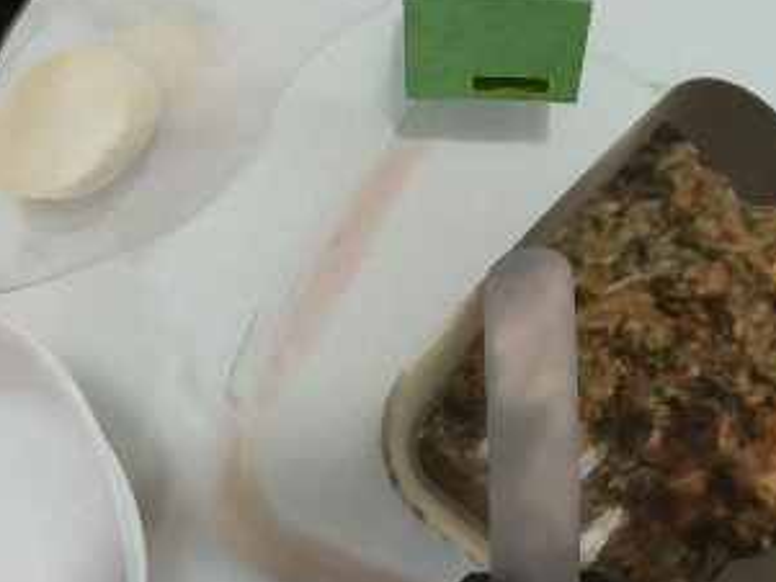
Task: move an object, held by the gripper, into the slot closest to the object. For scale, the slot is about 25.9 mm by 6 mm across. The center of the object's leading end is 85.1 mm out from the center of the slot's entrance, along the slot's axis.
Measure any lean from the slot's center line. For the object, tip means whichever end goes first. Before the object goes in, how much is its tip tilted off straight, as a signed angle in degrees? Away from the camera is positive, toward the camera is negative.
-6°
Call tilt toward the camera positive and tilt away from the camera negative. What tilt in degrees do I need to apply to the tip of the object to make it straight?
-6°
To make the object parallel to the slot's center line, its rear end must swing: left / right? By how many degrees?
Right, 4 degrees
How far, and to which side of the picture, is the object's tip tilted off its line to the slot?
4° to the right
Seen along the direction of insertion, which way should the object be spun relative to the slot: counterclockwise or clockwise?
It should be spun clockwise.
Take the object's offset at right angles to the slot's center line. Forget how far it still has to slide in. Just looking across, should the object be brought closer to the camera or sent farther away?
closer
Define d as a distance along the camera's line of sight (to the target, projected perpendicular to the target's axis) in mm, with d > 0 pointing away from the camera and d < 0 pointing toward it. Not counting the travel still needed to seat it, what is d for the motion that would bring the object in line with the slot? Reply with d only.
-2.9
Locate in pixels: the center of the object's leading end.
[526, 247]
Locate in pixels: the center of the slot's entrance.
[510, 84]
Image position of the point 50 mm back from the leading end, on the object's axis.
[532, 437]
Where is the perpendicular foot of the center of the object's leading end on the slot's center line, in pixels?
[536, 237]
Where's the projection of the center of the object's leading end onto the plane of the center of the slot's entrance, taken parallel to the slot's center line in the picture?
[504, 92]
